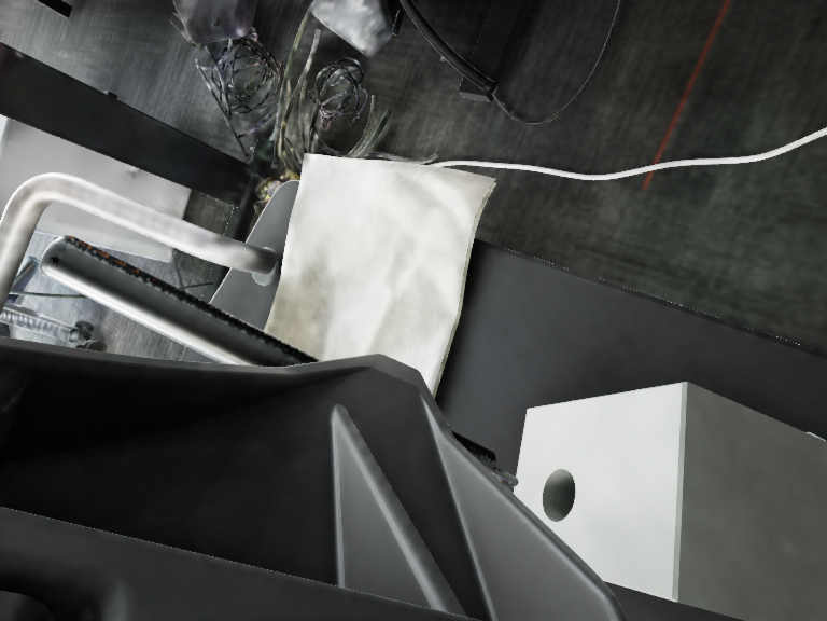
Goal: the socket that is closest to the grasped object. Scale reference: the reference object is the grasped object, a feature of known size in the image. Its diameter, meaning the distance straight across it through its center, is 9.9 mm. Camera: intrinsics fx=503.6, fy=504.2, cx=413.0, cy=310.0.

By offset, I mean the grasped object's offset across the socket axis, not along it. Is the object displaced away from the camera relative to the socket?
No
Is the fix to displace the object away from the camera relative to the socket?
Yes
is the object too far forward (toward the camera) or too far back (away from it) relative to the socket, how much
too far forward, 1.5 mm
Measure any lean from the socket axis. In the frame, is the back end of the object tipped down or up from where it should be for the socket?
up
